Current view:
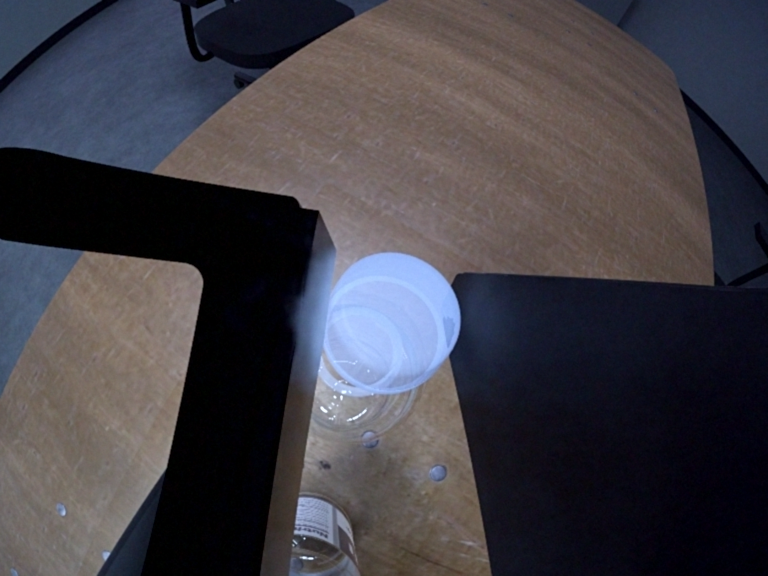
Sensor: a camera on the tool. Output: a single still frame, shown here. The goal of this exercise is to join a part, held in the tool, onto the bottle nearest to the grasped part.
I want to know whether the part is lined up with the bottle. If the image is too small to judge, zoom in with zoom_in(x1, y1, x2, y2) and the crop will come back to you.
zoom_in(230, 230, 450, 450)
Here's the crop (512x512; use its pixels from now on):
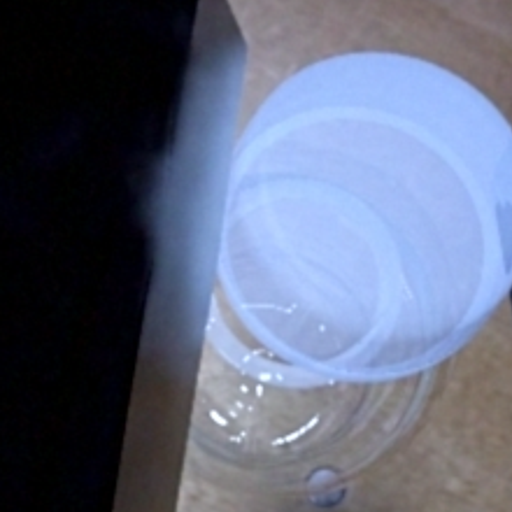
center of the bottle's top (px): (298, 279)
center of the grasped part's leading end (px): (359, 237)
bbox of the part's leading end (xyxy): [212, 106, 497, 382]
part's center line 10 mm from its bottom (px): (384, 199)
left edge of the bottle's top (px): (189, 274)
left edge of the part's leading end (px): (211, 227)
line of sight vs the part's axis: 22°
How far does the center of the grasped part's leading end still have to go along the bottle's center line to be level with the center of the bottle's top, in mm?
Unclear from nearly end-on: roughly 31 to 43 mm. A look from the side would settle it.
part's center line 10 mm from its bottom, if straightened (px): (377, 208)
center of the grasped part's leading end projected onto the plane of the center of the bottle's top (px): (321, 297)
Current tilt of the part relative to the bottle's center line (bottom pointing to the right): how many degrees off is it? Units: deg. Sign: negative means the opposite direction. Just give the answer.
-3
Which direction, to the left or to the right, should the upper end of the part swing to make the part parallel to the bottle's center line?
left
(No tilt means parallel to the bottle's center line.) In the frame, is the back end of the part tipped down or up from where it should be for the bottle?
up
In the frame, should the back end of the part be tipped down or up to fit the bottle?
down
